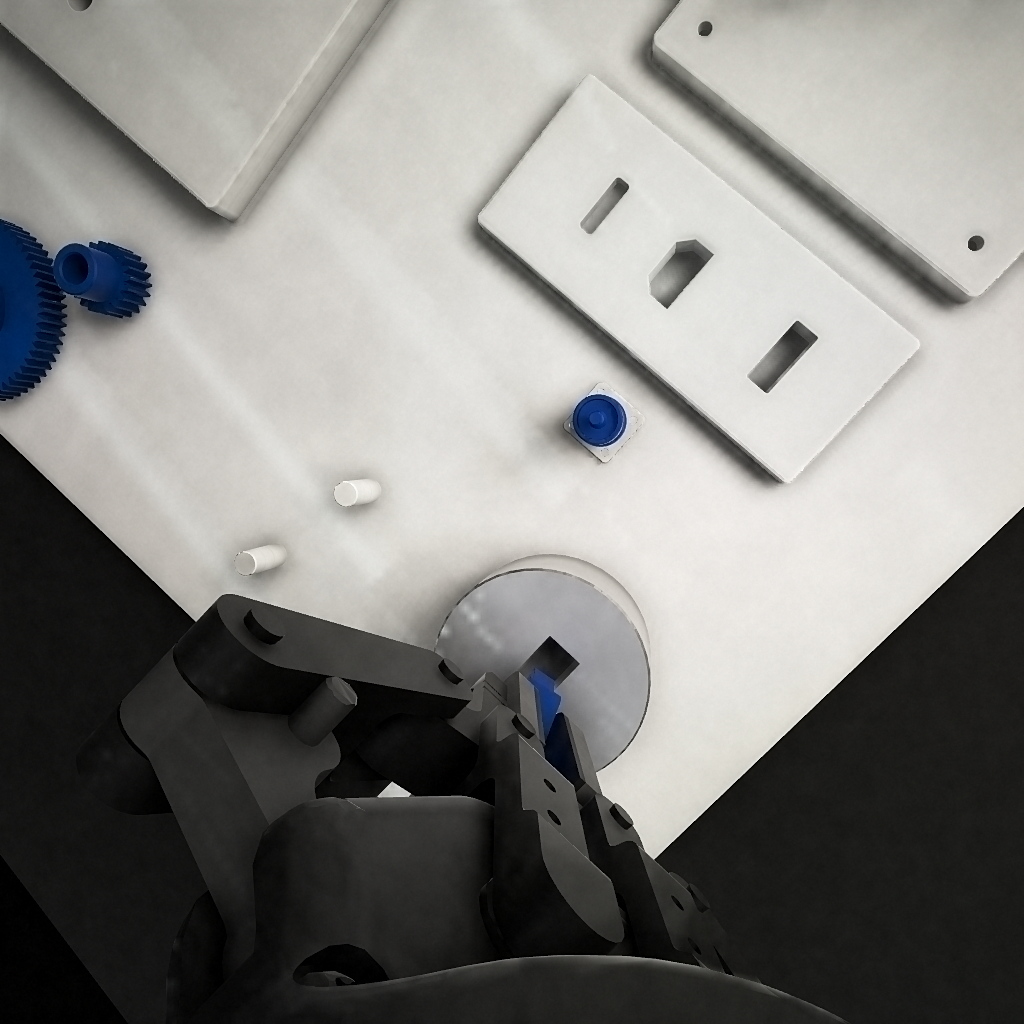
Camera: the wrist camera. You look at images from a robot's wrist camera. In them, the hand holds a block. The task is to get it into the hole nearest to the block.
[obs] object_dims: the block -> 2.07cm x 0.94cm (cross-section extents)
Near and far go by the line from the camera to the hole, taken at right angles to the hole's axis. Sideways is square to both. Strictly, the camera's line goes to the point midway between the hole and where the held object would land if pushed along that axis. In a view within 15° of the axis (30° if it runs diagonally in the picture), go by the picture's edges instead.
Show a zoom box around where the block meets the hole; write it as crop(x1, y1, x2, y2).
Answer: crop(430, 570, 630, 770)
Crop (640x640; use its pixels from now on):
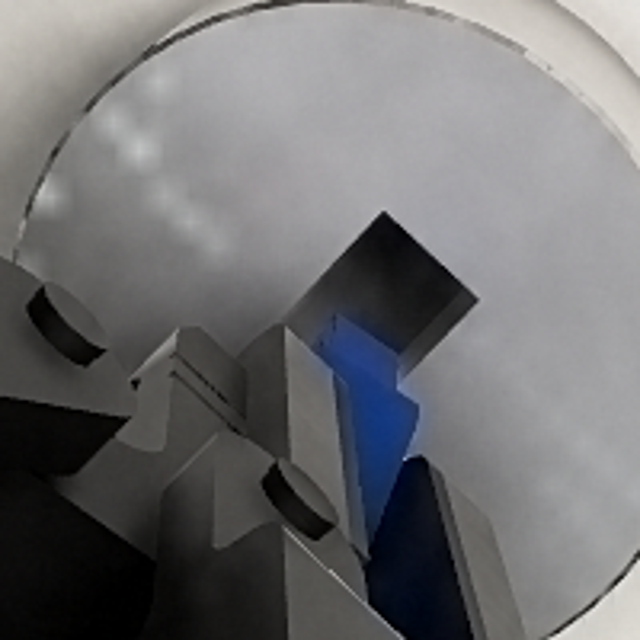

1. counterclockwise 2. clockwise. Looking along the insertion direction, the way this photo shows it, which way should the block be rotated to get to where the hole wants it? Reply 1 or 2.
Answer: 2

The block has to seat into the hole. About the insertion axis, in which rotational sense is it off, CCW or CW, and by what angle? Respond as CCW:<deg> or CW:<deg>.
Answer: CCW:6.8

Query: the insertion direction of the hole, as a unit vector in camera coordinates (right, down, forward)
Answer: [0.19, -0.09, 0.98]

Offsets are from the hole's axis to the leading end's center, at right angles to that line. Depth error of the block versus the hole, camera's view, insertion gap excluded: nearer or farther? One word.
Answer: farther

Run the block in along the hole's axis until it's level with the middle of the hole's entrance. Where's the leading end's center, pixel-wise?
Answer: (317, 395)

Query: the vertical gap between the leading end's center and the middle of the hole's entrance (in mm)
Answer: 5 mm

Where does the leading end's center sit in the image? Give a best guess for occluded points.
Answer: (308, 415)

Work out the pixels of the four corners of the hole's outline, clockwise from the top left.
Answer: (383, 210), (480, 300), (306, 480), (212, 391)

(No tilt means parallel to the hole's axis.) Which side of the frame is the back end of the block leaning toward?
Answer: Right

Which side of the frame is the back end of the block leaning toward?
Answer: Right

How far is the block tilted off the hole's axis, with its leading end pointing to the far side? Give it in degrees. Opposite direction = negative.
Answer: -3.8

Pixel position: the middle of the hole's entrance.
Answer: (344, 346)

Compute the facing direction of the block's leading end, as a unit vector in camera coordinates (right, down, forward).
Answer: [0.10, -0.20, 0.97]

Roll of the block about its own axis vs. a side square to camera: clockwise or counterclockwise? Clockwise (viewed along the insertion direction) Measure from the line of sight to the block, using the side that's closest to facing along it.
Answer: Clockwise
